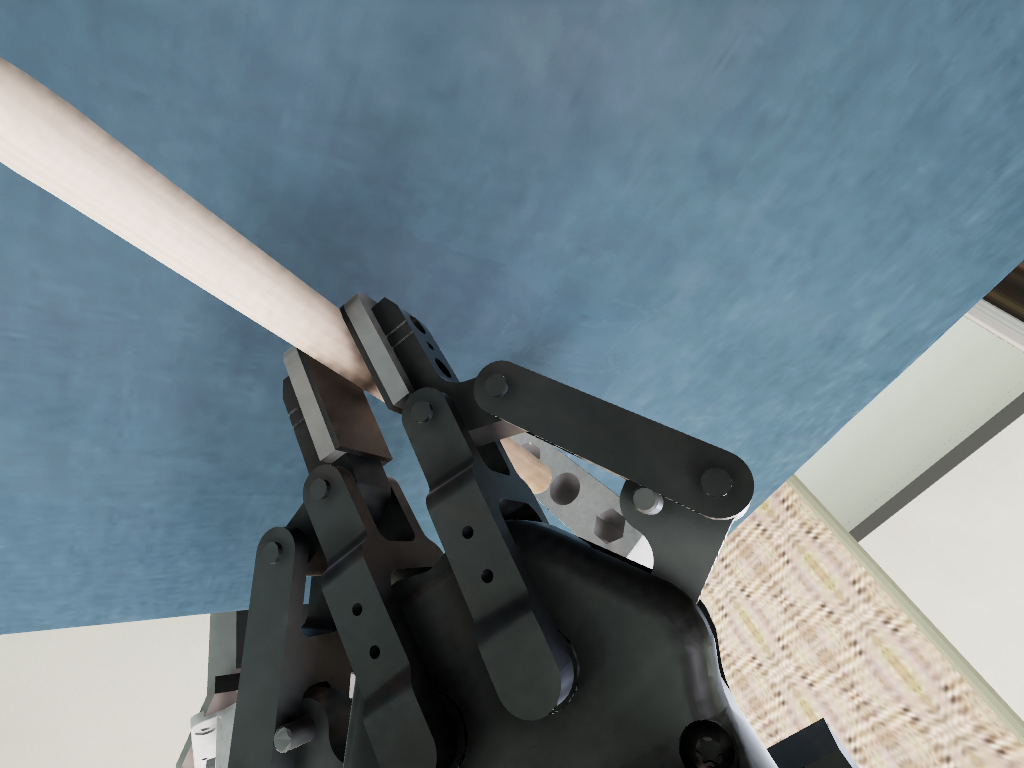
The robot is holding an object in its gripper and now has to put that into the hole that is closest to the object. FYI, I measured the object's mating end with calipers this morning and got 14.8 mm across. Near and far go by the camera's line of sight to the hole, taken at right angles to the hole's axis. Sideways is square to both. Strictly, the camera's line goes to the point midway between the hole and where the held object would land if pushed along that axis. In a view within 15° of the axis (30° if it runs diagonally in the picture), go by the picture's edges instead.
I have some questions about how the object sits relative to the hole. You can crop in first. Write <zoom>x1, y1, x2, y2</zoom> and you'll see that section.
<zoom>490, 450, 600, 560</zoom>
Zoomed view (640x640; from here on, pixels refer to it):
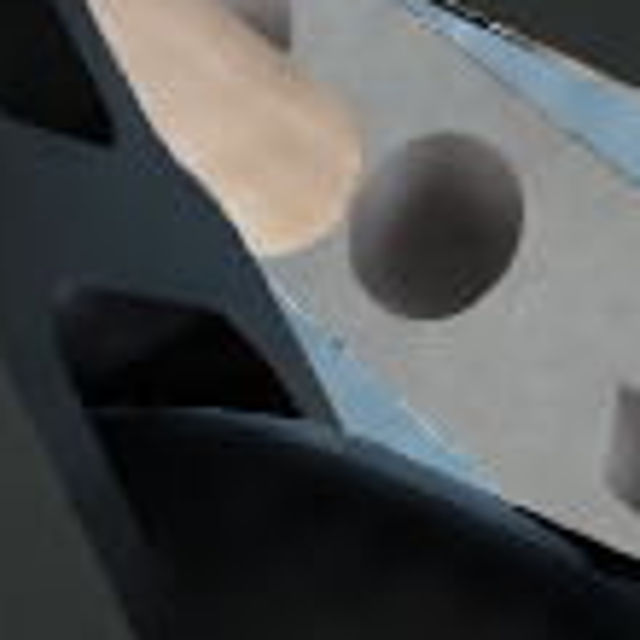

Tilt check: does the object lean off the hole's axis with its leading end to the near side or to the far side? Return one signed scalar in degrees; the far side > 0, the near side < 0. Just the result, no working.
+3.9

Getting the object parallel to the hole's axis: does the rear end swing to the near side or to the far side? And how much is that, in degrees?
Far side, 3.9°

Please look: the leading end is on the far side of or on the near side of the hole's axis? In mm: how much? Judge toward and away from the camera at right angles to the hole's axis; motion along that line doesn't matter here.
Near side, 5.2 mm
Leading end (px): [286, 173]
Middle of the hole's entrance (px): [434, 224]
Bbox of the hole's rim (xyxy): [348, 131, 522, 321]
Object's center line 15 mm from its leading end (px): [198, 113]
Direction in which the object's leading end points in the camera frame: [0.48, 0.44, 0.76]
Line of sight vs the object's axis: 31.9°
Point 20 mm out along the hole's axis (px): [323, 149]
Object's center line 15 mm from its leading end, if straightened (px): [188, 109]
